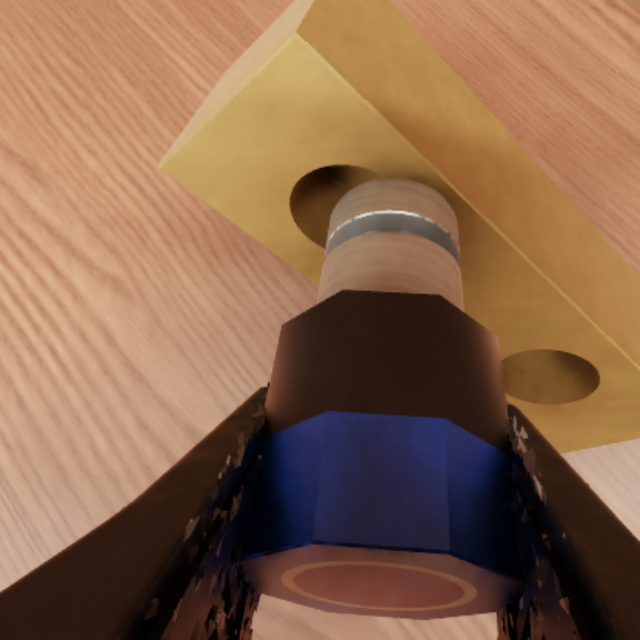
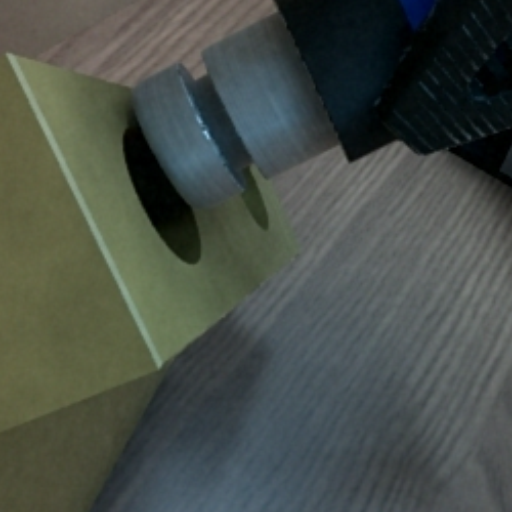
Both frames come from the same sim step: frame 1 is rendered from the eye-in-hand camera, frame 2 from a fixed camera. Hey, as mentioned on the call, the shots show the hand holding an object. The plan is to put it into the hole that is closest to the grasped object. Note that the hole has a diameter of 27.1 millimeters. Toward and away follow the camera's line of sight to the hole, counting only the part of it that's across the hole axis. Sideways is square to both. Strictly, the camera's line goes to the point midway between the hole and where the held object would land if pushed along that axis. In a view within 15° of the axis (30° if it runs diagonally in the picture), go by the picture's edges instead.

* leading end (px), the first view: (393, 221)
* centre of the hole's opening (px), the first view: (351, 214)
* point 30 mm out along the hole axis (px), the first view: (318, 332)
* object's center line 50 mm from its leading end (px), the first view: (382, 477)
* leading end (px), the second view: (167, 151)
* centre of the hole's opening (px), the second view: (164, 196)
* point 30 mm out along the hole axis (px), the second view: (311, 133)
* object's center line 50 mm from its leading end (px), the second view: (404, 32)
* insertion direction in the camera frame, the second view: [-0.93, 0.35, 0.14]
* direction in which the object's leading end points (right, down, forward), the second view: [-0.90, 0.43, 0.07]
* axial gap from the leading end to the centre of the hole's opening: 2 mm
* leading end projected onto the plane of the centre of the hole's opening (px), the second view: (155, 156)
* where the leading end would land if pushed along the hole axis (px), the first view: (394, 213)
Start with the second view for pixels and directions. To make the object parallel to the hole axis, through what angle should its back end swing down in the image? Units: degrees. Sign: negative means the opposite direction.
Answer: 2.9
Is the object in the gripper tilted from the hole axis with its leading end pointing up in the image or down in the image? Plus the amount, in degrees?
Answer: down, 2.9°
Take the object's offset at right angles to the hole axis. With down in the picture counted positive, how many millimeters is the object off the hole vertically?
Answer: -7 mm
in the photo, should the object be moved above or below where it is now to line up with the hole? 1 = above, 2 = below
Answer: 2
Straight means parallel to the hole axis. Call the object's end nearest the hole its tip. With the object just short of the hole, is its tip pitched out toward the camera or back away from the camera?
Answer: Out toward the camera
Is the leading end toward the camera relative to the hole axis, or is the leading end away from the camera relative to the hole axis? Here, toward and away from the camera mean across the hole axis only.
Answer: away
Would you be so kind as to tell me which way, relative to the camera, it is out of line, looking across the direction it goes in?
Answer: Away from the camera
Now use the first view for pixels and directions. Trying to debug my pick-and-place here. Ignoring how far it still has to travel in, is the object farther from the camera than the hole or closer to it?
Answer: Closer
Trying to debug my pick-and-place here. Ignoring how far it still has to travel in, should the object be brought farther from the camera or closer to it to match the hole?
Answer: Farther
